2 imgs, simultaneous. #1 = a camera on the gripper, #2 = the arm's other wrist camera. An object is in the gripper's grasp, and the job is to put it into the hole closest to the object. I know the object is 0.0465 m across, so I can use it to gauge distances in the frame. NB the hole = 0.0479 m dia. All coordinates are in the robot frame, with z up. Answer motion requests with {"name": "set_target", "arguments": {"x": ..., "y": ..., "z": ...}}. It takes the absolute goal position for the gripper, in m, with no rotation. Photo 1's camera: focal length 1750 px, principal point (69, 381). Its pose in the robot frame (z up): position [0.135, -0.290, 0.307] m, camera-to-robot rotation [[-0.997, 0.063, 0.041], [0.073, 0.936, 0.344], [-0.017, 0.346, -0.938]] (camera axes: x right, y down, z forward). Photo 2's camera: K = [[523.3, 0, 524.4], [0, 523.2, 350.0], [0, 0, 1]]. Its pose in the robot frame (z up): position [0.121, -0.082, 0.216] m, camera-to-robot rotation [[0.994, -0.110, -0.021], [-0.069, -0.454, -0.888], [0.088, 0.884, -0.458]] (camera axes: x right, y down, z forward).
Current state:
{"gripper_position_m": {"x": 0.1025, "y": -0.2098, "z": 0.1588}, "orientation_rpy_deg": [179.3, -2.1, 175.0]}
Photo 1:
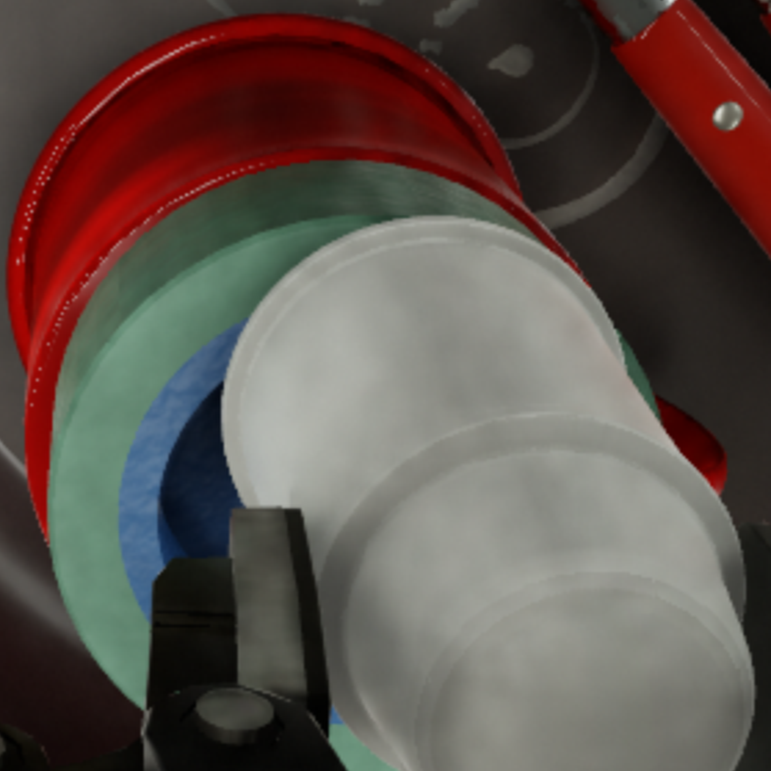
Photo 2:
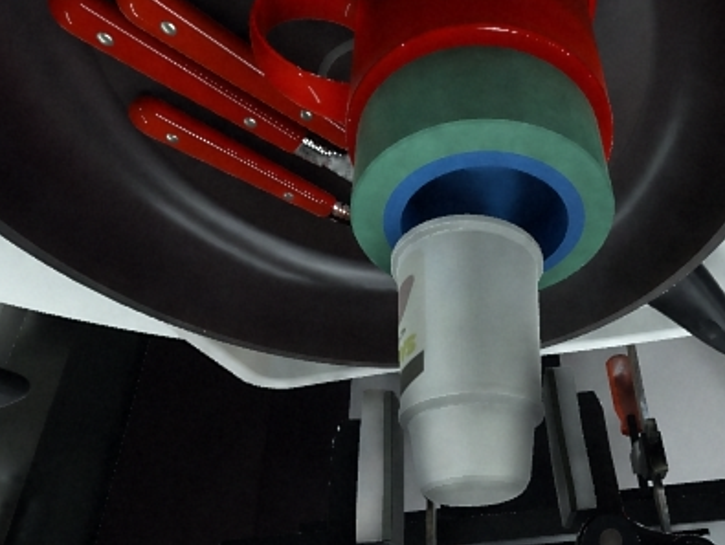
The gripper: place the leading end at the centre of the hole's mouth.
{"name": "set_target", "arguments": {"x": 0.1100, "y": -0.1960, "z": 0.1577}}
